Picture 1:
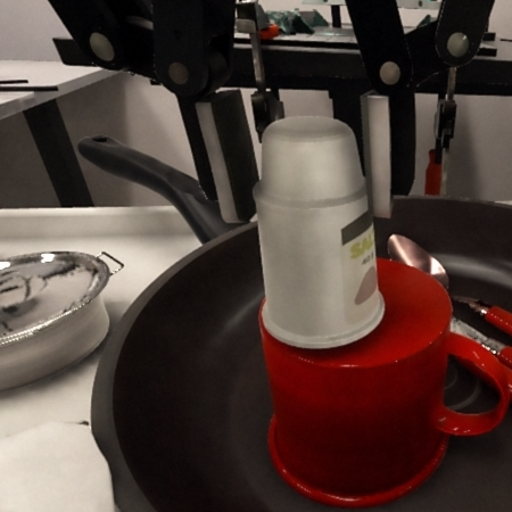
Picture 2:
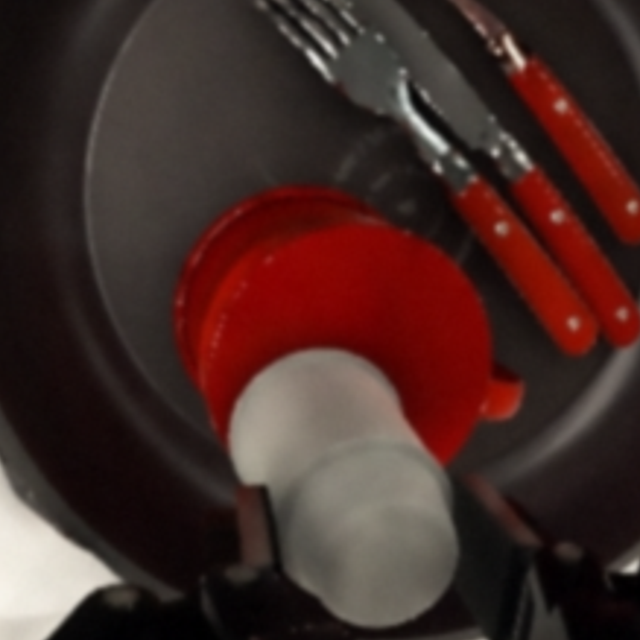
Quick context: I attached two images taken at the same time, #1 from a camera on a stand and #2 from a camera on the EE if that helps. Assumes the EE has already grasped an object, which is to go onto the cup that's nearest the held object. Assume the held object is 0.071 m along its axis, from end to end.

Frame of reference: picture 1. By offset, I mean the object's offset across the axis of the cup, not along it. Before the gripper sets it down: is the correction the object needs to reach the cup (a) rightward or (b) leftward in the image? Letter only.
a

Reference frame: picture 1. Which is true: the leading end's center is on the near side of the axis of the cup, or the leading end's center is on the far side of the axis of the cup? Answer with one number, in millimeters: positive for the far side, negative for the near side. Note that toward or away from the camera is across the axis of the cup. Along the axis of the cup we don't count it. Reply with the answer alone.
-11.9

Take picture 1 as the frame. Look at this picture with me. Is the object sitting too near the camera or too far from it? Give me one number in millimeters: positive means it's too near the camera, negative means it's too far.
+11.9 mm

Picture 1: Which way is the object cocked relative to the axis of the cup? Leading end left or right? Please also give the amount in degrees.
0°

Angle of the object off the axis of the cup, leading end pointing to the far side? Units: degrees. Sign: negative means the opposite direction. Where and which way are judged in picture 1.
1

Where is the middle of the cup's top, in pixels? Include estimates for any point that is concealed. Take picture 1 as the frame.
(358, 301)

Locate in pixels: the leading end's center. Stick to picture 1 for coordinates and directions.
(325, 309)

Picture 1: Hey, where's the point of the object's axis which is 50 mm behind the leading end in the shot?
(314, 189)

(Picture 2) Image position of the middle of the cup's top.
(356, 375)

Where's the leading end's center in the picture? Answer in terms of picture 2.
(316, 433)

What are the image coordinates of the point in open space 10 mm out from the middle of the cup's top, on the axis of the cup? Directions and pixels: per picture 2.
(365, 386)

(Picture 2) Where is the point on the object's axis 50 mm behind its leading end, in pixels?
(364, 521)

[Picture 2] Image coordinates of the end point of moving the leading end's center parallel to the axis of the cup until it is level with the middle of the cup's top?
(312, 425)

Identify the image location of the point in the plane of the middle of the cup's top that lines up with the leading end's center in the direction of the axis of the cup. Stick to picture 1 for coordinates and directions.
(325, 321)
